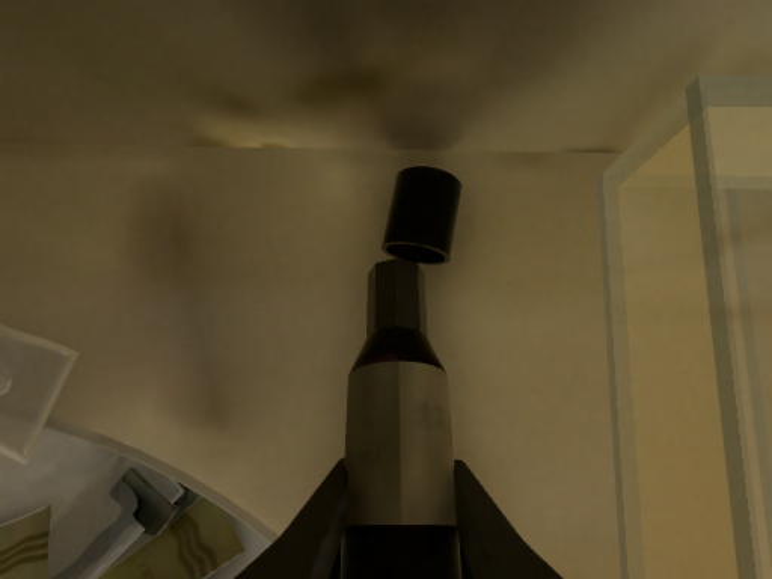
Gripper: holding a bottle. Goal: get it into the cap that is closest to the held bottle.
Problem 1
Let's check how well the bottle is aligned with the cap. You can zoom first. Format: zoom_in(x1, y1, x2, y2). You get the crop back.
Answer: zoom_in(280, 160, 550, 430)
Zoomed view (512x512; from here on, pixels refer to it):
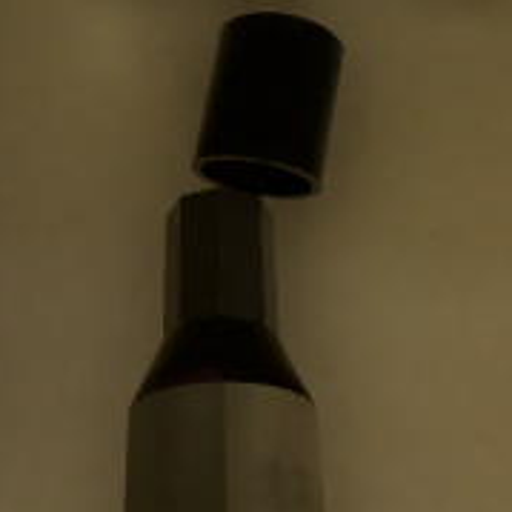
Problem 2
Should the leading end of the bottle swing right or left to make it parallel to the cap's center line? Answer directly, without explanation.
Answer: Right
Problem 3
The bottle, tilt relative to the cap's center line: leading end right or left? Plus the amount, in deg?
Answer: Left, 10°
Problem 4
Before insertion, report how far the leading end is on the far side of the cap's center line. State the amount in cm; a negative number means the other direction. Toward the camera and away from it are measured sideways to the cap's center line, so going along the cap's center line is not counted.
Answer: -0.17
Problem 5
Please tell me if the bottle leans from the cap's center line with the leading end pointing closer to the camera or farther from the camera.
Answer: Farther
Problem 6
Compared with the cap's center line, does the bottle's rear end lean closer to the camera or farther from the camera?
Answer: Closer
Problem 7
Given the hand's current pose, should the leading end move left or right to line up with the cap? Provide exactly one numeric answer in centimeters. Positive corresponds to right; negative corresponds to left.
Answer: 0.46
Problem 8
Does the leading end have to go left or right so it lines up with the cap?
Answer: Right
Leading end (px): x=219, y=216
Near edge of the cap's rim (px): x=260, y=162
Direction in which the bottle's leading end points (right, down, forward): [0.00, -0.86, 0.51]
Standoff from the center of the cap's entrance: 0.75 cm
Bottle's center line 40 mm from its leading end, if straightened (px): x=168, y=479
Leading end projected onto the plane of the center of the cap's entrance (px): x=228, y=170
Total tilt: 22°
